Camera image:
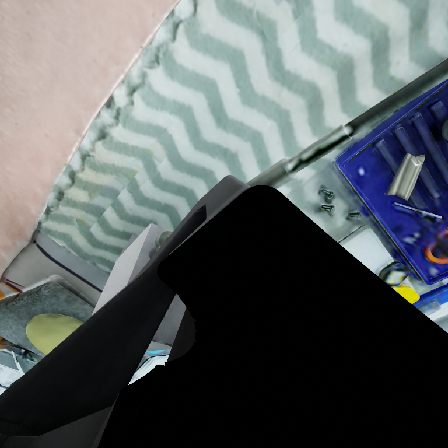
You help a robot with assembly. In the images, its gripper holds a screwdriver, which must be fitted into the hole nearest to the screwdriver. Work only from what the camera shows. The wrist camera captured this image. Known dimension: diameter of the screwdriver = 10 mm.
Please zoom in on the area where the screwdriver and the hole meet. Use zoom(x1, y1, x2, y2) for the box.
zoom(100, 200, 200, 300)
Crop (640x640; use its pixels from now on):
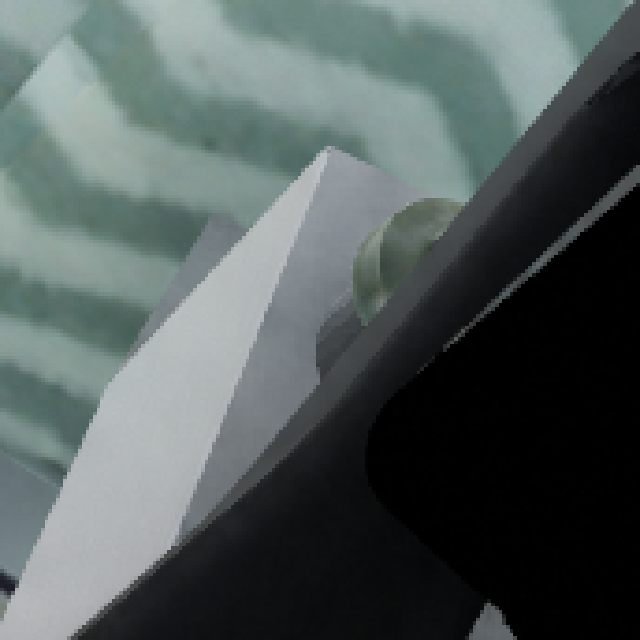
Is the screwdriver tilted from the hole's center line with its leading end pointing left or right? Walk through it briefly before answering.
Leading end at (419, 295)
10 mm back along its center line: (505, 240)
If it were straight, that would be at (489, 238)
The difference has a component of 16.7 px right
At about 16.21 px/mm, that's 16.7 / 16.21 = 1.0 mm
Its tail end leans asin(1.0 / 10) = 6° that way, so its leading end points left
Answer: left
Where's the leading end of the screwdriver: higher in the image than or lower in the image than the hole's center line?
higher
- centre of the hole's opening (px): (400, 360)
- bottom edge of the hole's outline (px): (390, 444)
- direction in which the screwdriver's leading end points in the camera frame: [-0.66, 0.38, 0.65]
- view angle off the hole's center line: 29°
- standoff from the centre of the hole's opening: 6.9 mm
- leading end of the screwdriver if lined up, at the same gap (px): (445, 326)
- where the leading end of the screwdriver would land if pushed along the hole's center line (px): (375, 330)
